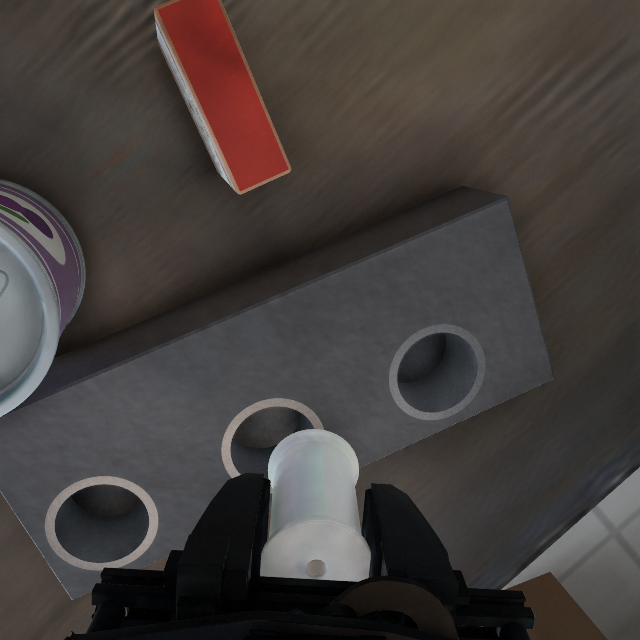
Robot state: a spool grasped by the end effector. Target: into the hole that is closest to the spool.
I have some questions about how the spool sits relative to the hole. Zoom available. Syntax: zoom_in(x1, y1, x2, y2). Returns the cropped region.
zoom_in(180, 330, 460, 610)
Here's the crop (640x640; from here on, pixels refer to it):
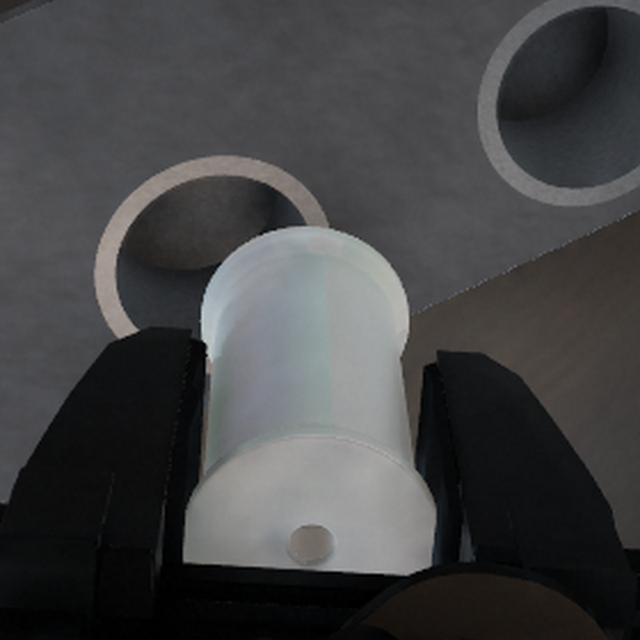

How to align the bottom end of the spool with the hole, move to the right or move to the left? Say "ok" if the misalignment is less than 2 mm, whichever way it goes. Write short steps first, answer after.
Leading end at [304, 317], hole at [216, 267]
Gap along the axis ≈ 18.7 mm
Pushed straight in, it lands at [279, 257]
Its miss has a component of 63.2 px to the right
Scale that way ≈ 6.52 px/mm
Offset = 63.2 / 6.52 = 9.7 mm
Final answer: left

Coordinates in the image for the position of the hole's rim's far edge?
[246, 348]

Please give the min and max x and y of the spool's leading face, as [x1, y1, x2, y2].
[201, 225, 408, 405]

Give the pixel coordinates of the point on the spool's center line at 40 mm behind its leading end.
[310, 499]

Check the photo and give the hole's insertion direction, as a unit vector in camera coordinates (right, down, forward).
[-0.22, -0.29, 0.93]

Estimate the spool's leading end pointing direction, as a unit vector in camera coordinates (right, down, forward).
[-0.03, -0.32, 0.95]

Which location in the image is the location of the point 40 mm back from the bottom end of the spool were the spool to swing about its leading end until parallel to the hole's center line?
[375, 487]
